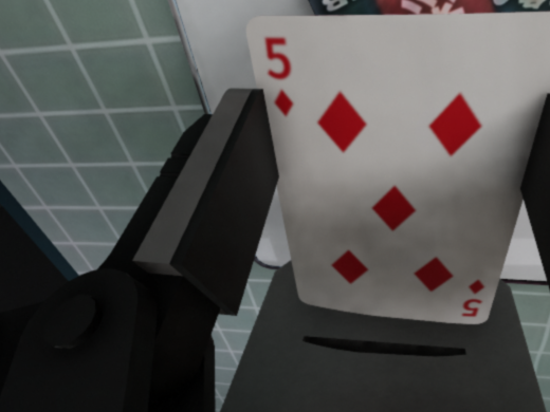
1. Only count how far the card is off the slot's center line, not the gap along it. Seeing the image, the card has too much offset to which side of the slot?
The right
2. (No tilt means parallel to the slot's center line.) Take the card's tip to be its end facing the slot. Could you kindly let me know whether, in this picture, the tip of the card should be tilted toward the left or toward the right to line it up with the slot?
The tip should be tilted toward the right.
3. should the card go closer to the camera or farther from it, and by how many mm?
farther from the camera, 5.2 mm
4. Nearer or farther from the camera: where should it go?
farther
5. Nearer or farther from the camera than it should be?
nearer
